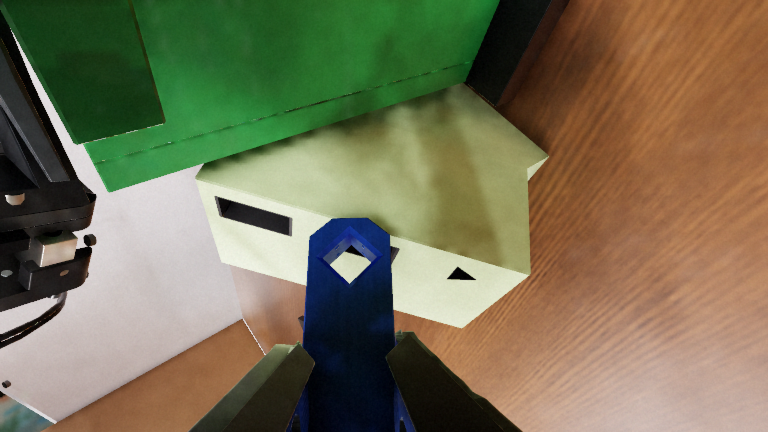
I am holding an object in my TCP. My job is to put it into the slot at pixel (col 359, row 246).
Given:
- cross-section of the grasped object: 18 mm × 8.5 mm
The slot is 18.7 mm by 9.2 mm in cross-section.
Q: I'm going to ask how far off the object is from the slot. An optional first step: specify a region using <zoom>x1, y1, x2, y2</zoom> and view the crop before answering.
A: <zoom>140, 72, 500, 432</zoom>
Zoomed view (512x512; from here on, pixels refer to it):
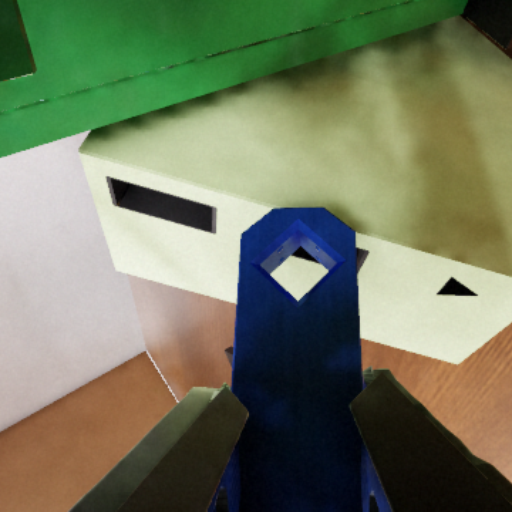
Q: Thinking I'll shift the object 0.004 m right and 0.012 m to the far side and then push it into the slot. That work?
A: Not yet. Tilt the object's back end 14° left and 5° to the near side, pivoting on its leading end. Twist it 10° clockwise, as seen from its back end. Then make that move, and guide it straight in.
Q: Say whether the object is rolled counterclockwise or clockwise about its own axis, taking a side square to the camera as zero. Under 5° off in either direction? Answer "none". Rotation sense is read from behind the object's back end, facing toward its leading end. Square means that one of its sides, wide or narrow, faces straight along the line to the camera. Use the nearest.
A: none
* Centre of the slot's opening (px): (312, 248)
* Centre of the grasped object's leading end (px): (299, 218)
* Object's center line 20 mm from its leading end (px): (299, 337)
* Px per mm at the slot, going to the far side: 2.6
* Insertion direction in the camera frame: [0.19, -0.80, 0.57]
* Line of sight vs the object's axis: 63°
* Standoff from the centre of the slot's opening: 0.002 m
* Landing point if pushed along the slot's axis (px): (303, 208)
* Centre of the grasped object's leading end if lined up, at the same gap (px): (309, 258)
